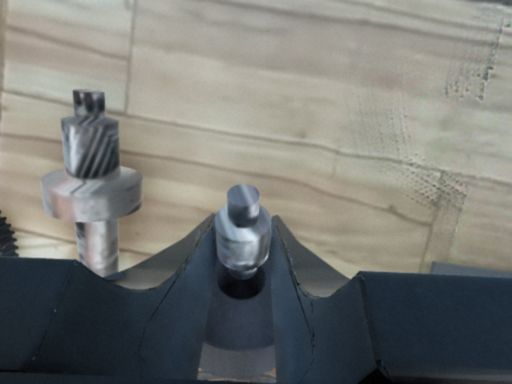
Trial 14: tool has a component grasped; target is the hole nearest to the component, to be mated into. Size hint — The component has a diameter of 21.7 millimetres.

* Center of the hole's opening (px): (241, 277)
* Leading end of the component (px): (242, 267)
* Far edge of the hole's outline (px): (243, 256)
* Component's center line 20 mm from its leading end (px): (243, 237)
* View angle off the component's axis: 37 degrees
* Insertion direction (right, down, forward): [-0.09, 0.72, 0.69]
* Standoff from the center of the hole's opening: 14.9 mm
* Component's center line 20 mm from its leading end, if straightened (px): (245, 238)
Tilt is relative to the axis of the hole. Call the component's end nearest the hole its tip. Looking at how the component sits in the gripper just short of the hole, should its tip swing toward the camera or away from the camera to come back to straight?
Its tip should swing 2° away from the camera.
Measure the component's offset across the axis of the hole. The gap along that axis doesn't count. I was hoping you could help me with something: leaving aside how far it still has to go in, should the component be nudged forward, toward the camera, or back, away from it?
back
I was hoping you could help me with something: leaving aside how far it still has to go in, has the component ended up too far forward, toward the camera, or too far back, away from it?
forward
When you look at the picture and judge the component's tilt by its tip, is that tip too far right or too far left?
The tip is too far right.
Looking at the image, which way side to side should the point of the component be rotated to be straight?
Left
